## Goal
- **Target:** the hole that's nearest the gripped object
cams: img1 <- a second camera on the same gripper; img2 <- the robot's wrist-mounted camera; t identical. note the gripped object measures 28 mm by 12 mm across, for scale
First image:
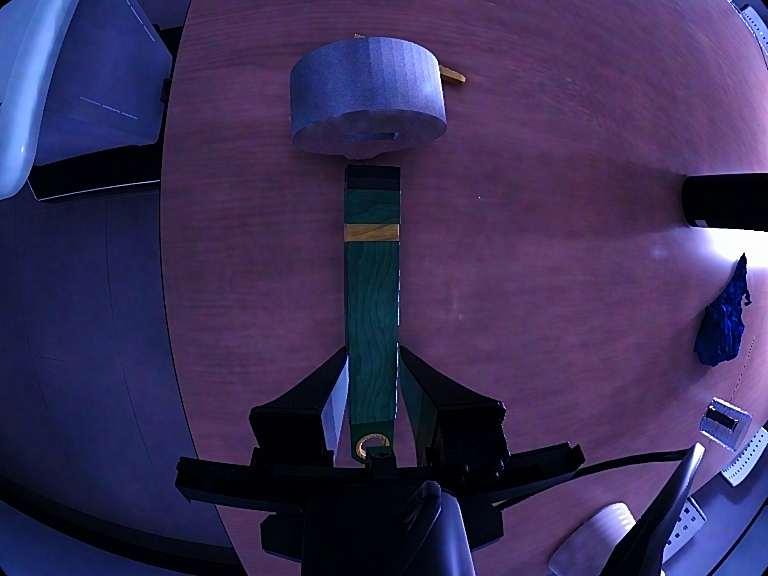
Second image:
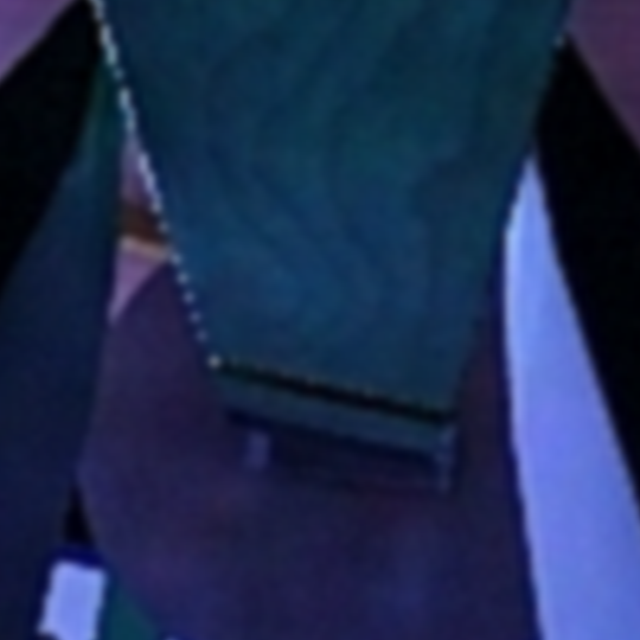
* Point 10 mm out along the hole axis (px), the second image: (344, 424)
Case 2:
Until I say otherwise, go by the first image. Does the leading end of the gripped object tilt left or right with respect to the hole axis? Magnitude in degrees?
Right, 6°
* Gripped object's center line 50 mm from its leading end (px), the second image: (340, 310)
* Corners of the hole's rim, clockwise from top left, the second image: (259, 383), (458, 405), (448, 490), (244, 466)
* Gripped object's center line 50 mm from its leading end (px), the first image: (371, 260)
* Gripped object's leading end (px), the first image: (372, 167)
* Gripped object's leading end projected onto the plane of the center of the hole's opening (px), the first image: (369, 137)
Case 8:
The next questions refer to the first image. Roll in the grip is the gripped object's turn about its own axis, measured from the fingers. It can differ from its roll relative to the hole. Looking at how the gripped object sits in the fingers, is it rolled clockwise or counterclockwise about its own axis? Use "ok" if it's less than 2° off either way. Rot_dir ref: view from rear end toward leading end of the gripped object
Clockwise
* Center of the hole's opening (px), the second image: (351, 437)
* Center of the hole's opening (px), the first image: (369, 137)
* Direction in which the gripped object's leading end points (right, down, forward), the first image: [0.01, -0.98, -0.19]
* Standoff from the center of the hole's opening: 16.6 mm
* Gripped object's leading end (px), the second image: (341, 409)
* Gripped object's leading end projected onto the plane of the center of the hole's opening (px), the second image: (353, 432)
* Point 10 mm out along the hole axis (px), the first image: (371, 154)
